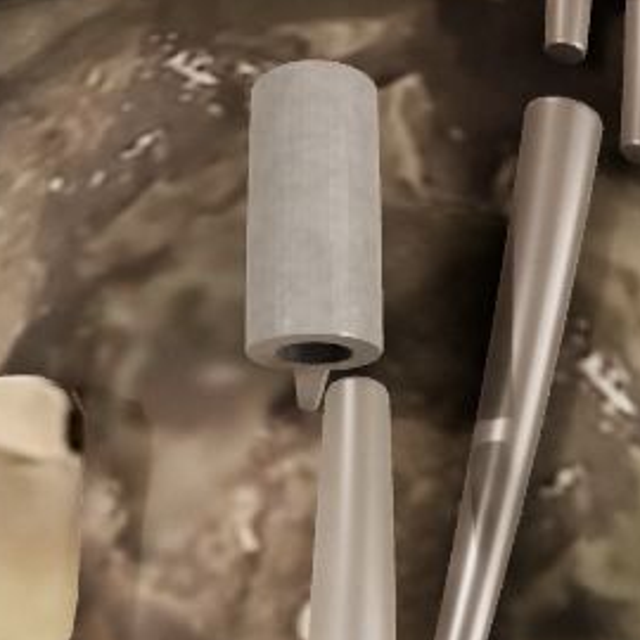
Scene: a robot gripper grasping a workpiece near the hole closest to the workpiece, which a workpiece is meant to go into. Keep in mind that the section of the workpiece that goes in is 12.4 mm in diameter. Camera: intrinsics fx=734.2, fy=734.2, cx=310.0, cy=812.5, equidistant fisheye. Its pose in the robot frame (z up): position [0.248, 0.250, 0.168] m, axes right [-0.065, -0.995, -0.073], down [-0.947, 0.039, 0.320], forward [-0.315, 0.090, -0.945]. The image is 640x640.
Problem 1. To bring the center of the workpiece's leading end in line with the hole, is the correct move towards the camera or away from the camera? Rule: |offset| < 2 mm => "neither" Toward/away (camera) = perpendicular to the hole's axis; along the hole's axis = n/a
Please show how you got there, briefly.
Leading end at (357, 391), hole at (314, 353)
Gap along the axis ≈ 6.8 mm
Pushed straight in, it lands at (356, 354)
Its miss has a component of 0.5 px away from the camera
Scale that way ≈ 1.68 px/mm
Offset = 0.5 / 1.68 = 0.3 mm
So: neither

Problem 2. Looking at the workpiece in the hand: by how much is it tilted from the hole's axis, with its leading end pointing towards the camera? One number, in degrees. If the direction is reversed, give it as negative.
-22

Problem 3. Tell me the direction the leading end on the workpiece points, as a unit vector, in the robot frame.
[0.93, -0.07, -0.37]

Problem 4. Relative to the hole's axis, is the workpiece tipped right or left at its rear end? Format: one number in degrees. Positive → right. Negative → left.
-1

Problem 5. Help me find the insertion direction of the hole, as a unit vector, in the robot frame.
[1.00, -0.07, 0.00]

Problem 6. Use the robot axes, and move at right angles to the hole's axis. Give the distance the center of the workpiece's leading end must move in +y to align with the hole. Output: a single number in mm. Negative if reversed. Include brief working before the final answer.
Move right ≈ -7.0 mm, along [-0.07, -1.00, -0.04]
Move away from the camera ≈ -0.3 mm, along [0.00, 0.04, -1.00]
y: -7.0 × -1.0 + -0.3 × 0.04 = 7.0 mm
So: 7.0

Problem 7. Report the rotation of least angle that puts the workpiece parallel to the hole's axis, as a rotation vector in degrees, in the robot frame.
[-1, -21, 1]
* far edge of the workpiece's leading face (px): (356, 409)
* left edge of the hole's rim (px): (274, 354)
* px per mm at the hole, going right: 6.1
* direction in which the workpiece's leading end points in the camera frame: [0.04, -1.00, 0.05]
